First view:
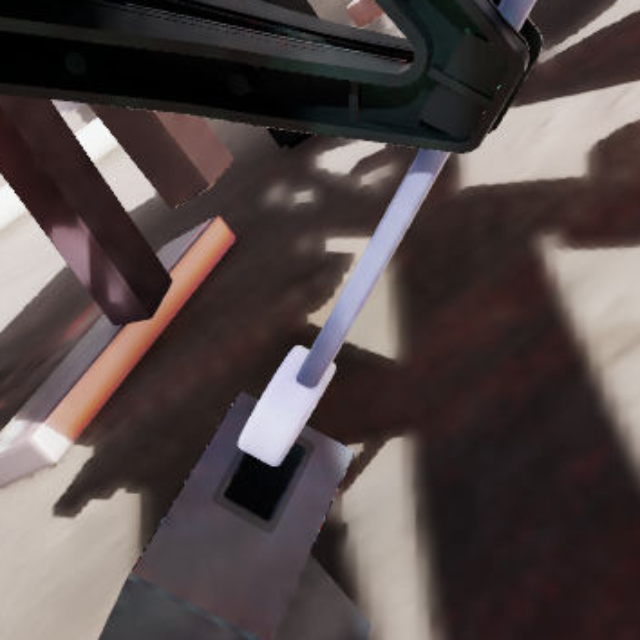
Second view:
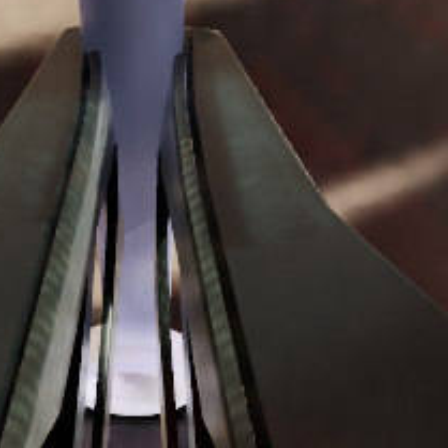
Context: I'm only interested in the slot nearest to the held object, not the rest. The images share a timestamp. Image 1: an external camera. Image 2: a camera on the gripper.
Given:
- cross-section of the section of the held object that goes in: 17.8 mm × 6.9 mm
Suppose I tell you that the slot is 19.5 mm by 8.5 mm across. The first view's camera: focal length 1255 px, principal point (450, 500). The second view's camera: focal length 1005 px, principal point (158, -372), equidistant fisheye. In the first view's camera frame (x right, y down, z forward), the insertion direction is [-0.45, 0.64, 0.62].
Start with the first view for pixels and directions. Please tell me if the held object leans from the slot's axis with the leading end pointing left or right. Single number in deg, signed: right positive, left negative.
-1
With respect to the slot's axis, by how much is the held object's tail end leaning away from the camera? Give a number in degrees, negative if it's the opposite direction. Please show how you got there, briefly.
If it were straight, the held object would be seen about 49° from end-on
It's seen about 56° from end-on
Its tail end leans 56 - 49 = 7° away from the camera, so its leading end points towards the camera
Final answer: 7
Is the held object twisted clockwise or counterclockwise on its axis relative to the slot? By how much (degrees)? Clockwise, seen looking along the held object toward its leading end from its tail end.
3 deg clockwise
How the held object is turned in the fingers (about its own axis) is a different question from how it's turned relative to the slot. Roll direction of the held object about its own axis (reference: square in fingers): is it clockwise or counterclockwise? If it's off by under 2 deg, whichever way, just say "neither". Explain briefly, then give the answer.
Across its leading end, its midline runs from (242, 438) to (282, 461)
Square in the fingers, that would run from (242, 439) to (282, 461)
So it's rolled about 1° clockwise
Final answer: neither
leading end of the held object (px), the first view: (262, 450)
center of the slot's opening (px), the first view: (265, 471)
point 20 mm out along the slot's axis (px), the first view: (314, 379)
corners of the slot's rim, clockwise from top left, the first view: (260, 422), (308, 448), (271, 522), (219, 496)
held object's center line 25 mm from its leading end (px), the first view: (333, 322)
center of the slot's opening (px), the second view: (131, 395)
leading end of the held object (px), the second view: (133, 397)
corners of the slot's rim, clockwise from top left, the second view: (64, 369), (195, 372), (198, 420), (64, 417)
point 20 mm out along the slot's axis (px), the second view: (146, 336)
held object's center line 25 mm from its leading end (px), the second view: (130, 315)
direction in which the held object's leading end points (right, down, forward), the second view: [0.00, 0.94, 0.34]
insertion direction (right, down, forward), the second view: [-0.12, 0.93, 0.35]
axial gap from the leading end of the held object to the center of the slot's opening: 3.4 mm
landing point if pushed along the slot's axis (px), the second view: (131, 406)
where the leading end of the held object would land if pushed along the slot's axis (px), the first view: (254, 465)
